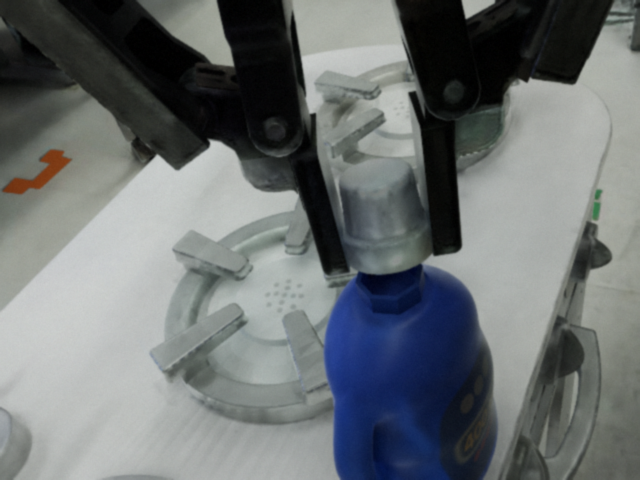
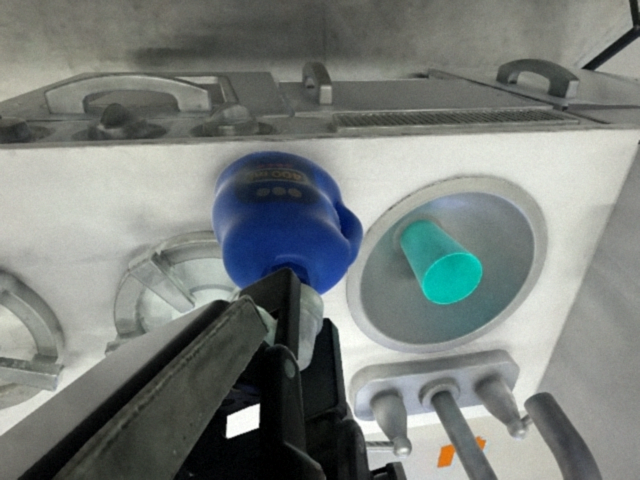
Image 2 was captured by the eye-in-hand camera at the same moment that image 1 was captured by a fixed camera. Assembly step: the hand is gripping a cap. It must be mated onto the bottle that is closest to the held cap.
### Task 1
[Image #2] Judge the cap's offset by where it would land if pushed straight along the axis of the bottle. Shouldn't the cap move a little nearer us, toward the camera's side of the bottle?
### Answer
No

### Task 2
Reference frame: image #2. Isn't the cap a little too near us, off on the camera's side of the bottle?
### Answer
Yes

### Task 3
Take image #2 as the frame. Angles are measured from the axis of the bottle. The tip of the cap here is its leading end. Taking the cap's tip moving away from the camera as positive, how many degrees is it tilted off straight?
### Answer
-6°

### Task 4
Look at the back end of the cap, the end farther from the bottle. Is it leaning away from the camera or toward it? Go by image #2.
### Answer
Away

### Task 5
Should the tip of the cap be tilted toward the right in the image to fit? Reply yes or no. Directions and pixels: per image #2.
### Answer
no

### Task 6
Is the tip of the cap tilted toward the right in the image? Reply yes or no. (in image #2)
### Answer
yes

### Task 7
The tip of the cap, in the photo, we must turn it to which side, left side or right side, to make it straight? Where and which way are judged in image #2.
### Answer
left
